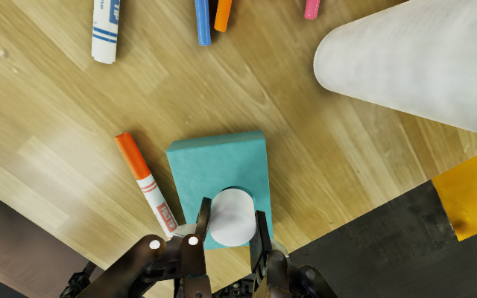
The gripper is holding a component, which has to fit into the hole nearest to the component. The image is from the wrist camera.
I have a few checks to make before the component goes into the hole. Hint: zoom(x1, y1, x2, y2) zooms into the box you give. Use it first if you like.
zoom(170, 160, 290, 280)
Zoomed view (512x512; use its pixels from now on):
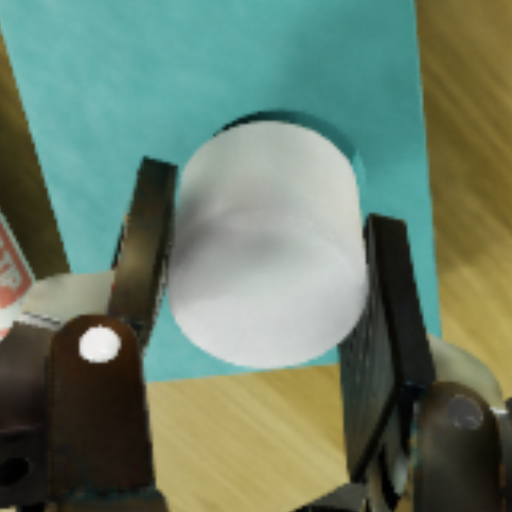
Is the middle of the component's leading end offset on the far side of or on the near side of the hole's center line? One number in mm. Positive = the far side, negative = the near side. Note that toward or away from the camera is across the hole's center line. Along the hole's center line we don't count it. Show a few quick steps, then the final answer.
Leading end at x=268, y=196, hole at x=279, y=182
Gap along the axis ≈ 17.4 mm
Pushed straight in, it lands at x=269, y=143
Its miss has a component of 38.4 px to the near side
Scale that way ≈ 3.9 px/mm
Offset = 38.4 / 3.9 = 9.8 mm
So: -9.8
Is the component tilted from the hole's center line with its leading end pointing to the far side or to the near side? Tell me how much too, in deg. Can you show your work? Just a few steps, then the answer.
If it were straight, the component would be seen about 38° from end-on
It's seen about 38° from end-on
Its back end leans 38 - 38 = 0°
So: 0 degrees
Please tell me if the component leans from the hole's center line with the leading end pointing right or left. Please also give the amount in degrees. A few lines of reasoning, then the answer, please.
Leading end at x=268, y=196
20 mm back along its center line: x=267, y=272
If it were straight, that would be at x=266, y=272
The difference has a component of 1.4 px right
At about 5.85 px/mm, that's 1.4 / 5.85 = 0.2 mm
Its back end leans asin(0.2 / 20) = 1° that way, so its leading end points left
So: Left, 1 degree
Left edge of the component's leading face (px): x=178, y=196
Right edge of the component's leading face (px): x=357, y=196
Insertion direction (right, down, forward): [-0.01, -0.39, 0.92]
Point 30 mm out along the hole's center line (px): x=278, y=285
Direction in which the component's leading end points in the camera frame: [-0.02, -0.39, 0.92]
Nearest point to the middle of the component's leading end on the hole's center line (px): x=279, y=237
